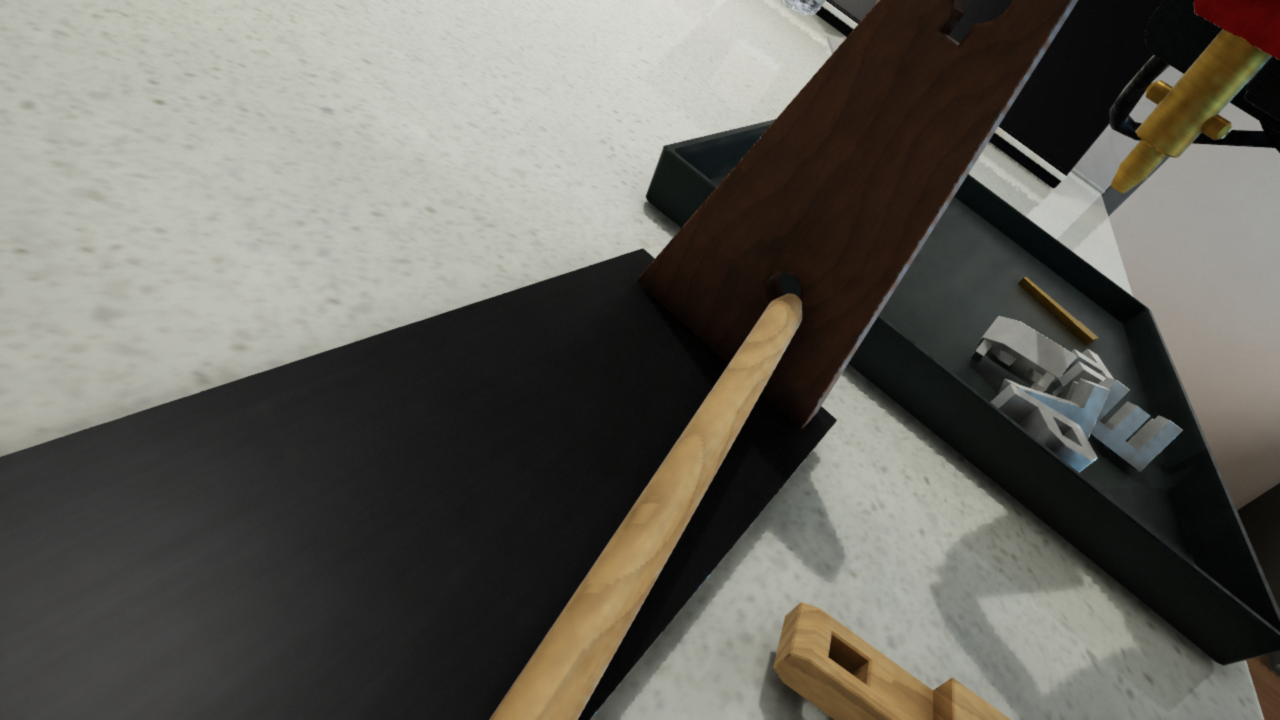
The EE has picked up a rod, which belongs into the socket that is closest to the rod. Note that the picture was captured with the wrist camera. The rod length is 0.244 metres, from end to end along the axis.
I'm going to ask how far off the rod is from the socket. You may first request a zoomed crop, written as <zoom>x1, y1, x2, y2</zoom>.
<zoom>720, 230, 870, 380</zoom>
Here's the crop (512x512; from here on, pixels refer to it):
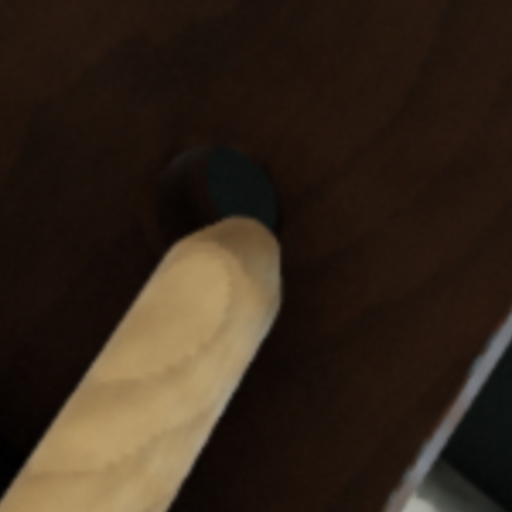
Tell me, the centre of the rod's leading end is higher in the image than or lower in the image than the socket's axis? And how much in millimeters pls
Lower, 1.5 mm
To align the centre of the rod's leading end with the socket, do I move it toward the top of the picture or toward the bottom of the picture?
Up
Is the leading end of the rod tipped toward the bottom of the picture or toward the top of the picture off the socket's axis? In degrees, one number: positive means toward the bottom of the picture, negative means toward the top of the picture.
-9.5
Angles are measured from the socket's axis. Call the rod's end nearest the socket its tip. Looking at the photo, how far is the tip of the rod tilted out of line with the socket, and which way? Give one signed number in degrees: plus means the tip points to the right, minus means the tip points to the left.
-5.9°
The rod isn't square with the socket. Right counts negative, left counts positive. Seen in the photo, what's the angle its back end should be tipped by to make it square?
5.9°
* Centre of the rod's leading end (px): (241, 251)
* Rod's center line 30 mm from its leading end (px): (114, 458)
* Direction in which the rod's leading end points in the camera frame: [0.40, -0.45, 0.80]
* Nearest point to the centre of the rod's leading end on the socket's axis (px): (191, 222)
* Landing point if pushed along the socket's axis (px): (261, 239)
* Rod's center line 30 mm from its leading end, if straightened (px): (63, 369)
